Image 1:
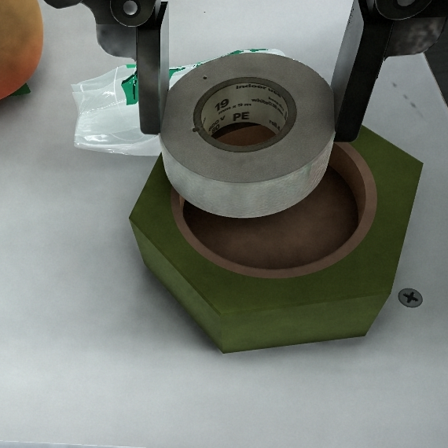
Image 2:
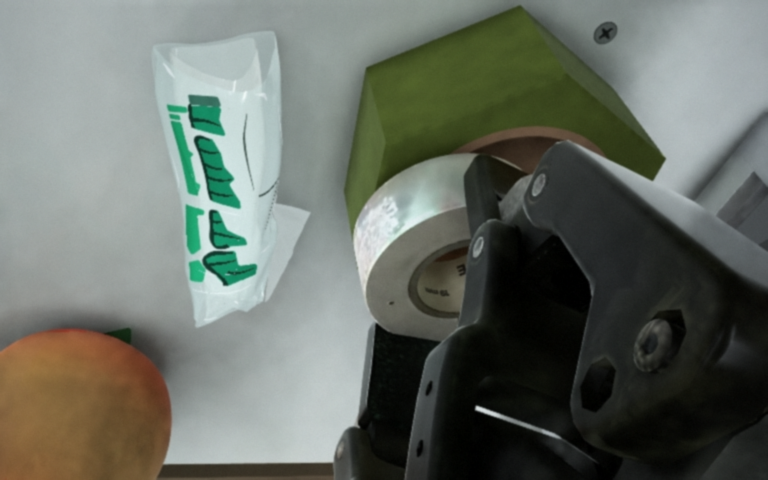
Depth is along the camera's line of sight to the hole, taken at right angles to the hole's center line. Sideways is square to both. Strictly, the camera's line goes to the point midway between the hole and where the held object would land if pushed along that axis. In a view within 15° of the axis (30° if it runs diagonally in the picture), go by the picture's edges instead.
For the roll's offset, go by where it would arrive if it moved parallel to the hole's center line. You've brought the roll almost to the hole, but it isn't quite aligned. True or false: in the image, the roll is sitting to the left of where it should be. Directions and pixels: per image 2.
True
